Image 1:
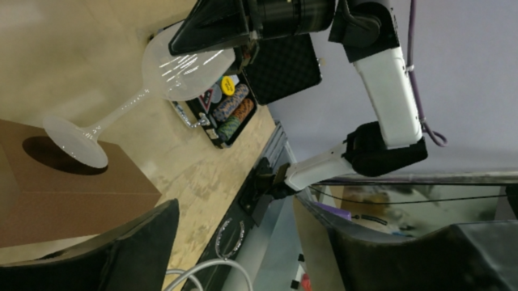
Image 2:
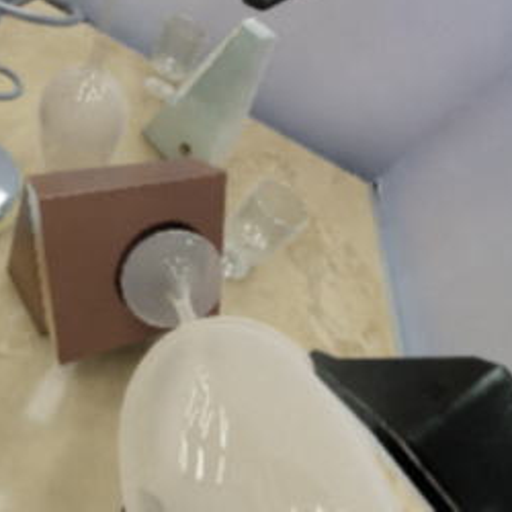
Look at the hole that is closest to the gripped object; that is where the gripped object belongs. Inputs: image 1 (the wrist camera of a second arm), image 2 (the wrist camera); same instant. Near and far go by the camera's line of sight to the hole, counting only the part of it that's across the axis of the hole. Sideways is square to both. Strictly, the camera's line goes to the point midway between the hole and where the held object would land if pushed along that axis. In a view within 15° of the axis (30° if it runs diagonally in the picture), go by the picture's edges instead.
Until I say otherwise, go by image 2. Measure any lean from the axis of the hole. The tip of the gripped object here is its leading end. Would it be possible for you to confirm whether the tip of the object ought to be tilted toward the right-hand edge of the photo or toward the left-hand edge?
It ought to be tilted toward the left-hand edge.
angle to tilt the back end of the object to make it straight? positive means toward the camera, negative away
-18°
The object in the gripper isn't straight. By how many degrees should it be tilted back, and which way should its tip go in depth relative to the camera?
18°, tip toward the camera
